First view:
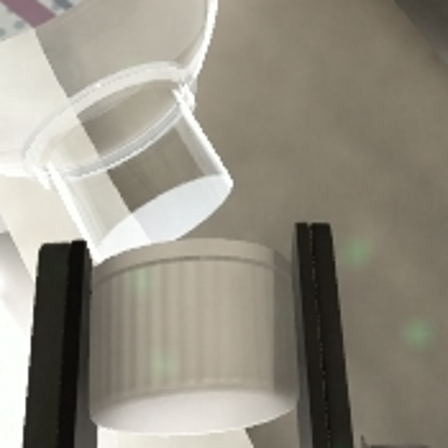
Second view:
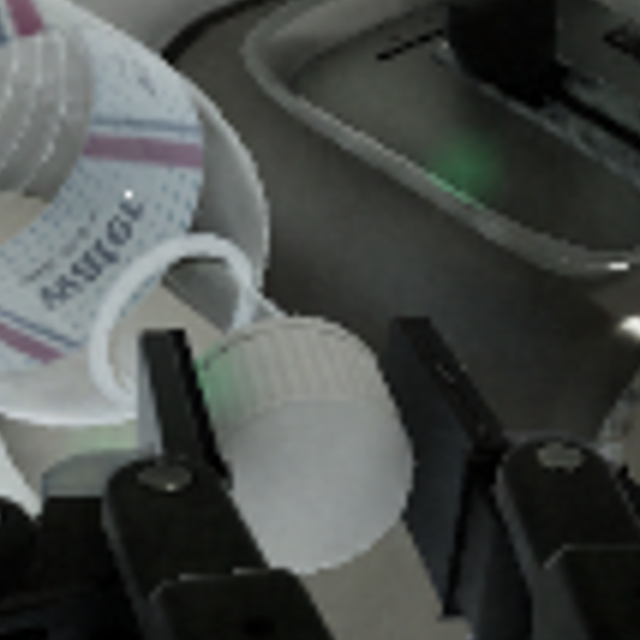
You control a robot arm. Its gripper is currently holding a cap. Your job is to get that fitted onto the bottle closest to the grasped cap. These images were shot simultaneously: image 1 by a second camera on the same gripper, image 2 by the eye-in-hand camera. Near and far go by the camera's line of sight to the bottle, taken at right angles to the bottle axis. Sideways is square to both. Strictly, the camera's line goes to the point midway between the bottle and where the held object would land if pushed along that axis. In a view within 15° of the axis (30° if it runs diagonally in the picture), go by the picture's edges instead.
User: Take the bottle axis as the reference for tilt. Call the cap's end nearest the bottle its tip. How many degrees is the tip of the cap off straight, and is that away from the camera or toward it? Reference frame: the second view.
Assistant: 22°, away from the camera
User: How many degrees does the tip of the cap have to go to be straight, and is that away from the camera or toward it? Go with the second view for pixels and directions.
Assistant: 22°, toward the camera
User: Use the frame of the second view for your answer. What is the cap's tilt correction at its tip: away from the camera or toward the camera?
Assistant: The tip needs 22° toward the camera.
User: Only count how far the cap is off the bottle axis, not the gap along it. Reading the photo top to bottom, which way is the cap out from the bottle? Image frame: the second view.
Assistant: Toward the top
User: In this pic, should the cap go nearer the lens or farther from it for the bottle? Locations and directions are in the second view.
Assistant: Farther
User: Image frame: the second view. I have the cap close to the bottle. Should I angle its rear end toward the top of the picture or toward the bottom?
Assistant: Top
